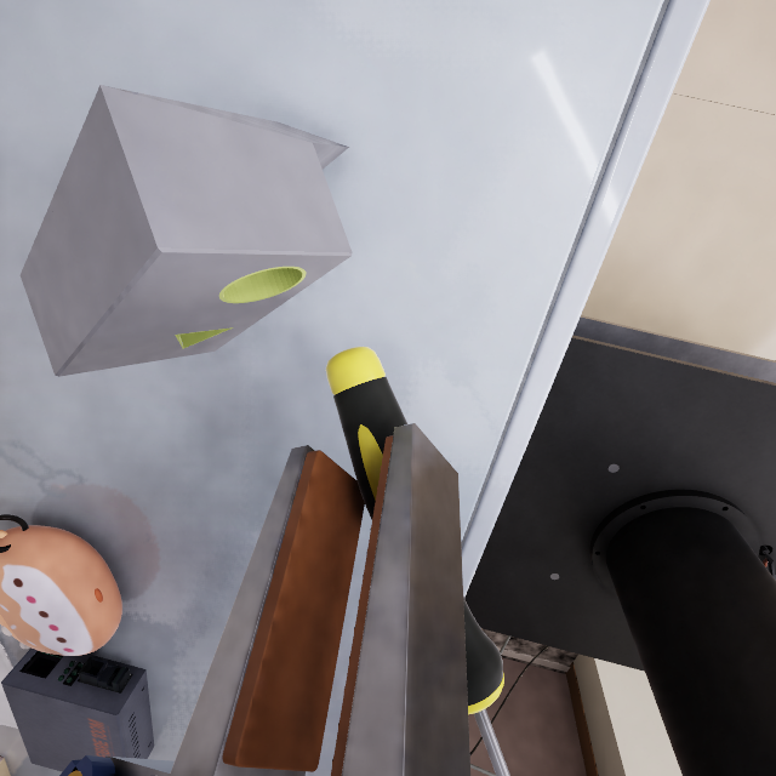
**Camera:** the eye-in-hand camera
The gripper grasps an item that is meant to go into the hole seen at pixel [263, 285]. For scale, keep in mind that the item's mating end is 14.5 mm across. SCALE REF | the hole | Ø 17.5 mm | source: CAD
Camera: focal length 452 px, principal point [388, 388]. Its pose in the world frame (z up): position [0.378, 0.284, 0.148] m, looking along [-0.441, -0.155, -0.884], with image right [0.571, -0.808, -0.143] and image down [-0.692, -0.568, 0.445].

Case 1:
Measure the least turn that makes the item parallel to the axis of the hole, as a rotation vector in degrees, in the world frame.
[2, -2, -1]
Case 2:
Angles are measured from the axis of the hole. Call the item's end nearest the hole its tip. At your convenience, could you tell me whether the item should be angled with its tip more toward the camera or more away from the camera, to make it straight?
Toward
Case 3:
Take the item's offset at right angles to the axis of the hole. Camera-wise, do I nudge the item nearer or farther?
nearer
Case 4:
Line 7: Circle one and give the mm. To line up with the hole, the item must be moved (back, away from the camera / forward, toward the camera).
Forward, toward the camera, 9.8 mm
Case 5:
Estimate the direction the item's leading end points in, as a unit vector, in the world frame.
[0.42, 0.80, -0.43]
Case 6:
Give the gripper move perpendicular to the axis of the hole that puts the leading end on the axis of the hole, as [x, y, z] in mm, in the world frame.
[-3.9, 8.4, 13.1]
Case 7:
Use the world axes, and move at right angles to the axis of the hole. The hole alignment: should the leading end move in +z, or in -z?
+z
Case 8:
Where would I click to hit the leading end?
[346, 350]
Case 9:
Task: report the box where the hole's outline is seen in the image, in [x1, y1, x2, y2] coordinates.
[223, 268, 302, 301]
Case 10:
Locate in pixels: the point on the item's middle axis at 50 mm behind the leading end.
[419, 549]
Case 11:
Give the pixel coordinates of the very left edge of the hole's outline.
[224, 298]
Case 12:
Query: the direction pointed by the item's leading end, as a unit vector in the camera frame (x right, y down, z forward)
[-0.35, -0.93, 0.07]
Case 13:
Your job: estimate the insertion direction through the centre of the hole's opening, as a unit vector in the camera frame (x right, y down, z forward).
[-0.34, -0.94, 0.02]
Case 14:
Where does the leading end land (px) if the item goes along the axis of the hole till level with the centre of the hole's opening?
[321, 280]
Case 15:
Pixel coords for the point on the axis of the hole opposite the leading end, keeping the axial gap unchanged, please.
[291, 363]
